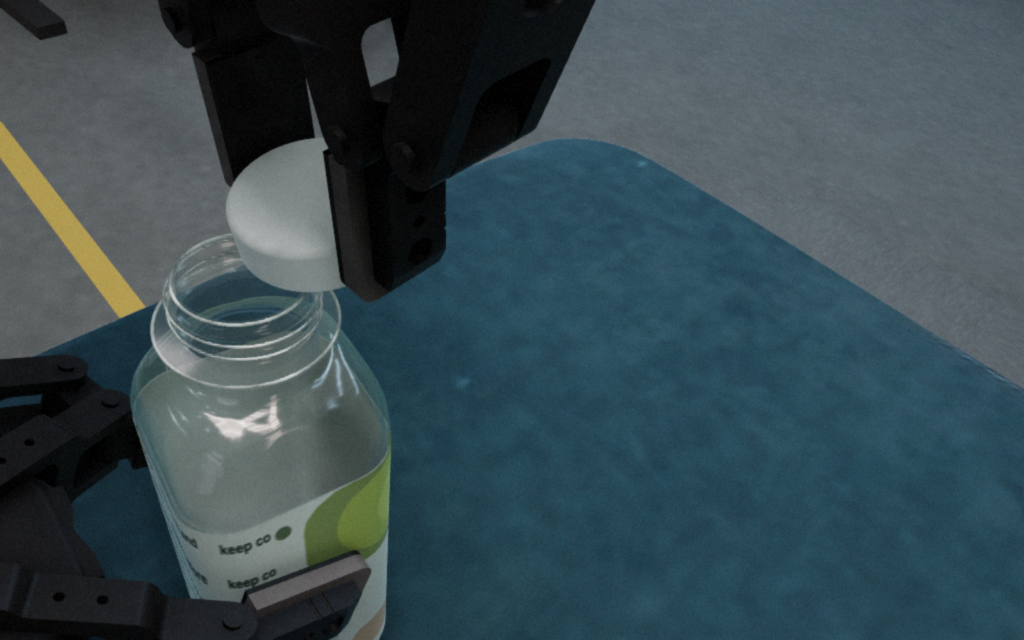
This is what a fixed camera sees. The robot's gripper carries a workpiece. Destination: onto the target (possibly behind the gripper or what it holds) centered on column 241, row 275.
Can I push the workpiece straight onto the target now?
No. Tilt the workpiece's top 9.5° to the right and 5.1° away from the viewer, pivoting on its leading end. Shift the workpiece 19.1 mm to the left and 4.4 mm toward the viewer. Then push it straight on.
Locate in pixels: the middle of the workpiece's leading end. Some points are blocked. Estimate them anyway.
[323, 228]
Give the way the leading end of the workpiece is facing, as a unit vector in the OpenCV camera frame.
[0.02, 0.62, 0.79]
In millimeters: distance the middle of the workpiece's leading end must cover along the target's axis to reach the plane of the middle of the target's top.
8.7 mm
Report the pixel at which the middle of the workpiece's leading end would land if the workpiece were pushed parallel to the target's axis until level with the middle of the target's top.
[324, 257]
